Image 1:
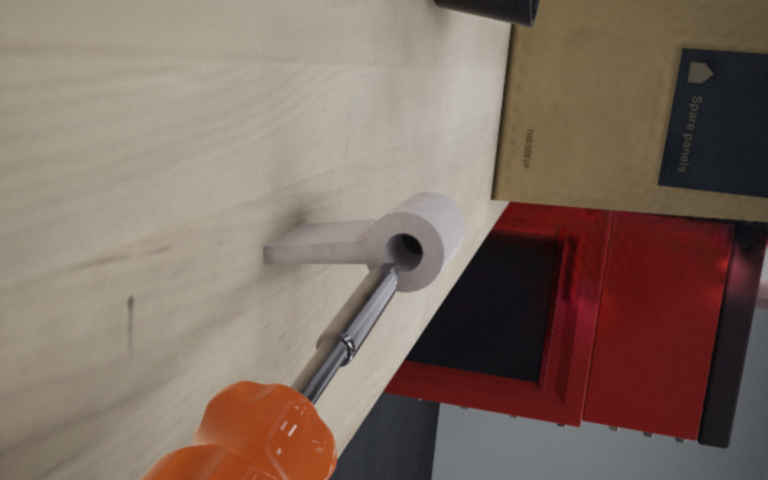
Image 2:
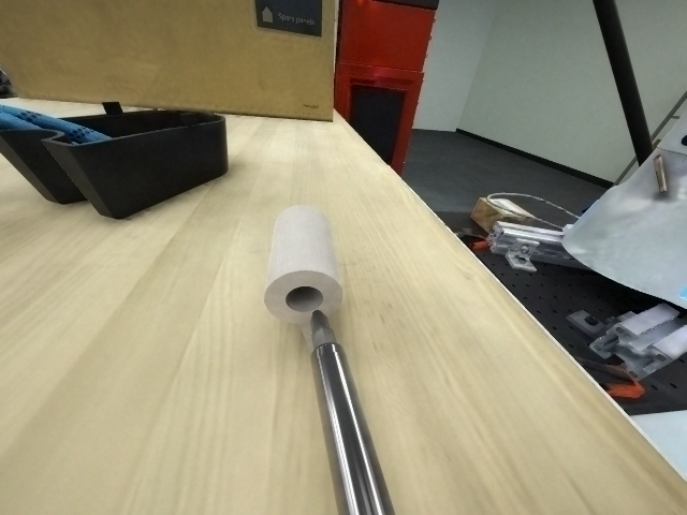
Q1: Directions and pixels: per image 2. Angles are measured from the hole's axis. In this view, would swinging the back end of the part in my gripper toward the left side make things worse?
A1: No
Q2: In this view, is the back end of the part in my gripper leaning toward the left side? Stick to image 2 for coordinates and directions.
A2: No
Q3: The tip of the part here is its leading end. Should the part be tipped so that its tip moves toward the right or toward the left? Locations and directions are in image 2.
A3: Its tip should move toward the right.
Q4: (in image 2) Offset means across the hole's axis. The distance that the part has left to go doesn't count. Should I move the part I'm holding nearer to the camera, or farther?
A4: I should move it nearer.
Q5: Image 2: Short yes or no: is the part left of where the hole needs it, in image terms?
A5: No
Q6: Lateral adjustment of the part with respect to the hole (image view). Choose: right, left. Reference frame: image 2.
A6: Left
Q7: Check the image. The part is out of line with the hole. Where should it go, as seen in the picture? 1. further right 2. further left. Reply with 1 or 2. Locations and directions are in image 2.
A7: 2
